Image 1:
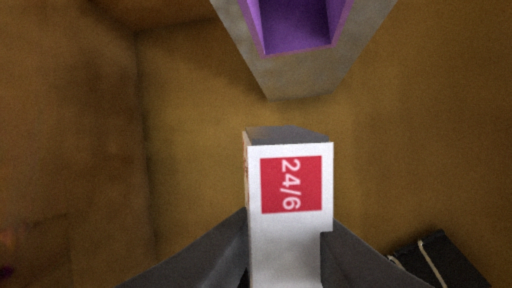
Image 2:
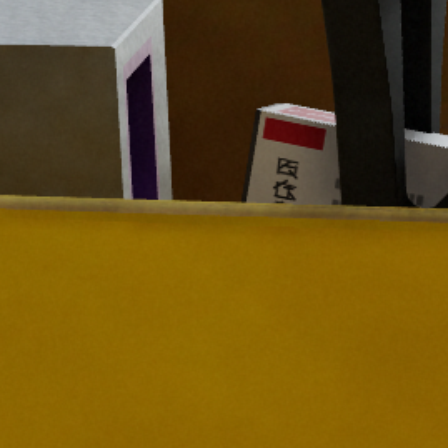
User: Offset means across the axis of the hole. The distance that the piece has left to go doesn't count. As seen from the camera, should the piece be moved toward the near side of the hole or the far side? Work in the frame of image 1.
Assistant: near

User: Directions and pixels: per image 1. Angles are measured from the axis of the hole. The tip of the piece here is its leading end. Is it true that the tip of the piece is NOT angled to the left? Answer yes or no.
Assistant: yes

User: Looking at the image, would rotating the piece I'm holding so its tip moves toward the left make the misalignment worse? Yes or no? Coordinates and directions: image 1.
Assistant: No

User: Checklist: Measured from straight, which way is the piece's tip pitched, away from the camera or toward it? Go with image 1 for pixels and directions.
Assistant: The tip is pitched 8° toward the camera.

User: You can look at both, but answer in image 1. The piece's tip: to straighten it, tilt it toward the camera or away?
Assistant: Away, by 8°.

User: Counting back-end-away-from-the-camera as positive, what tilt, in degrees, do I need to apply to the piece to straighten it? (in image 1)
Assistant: -8 degrees

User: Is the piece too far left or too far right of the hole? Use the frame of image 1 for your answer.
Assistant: left
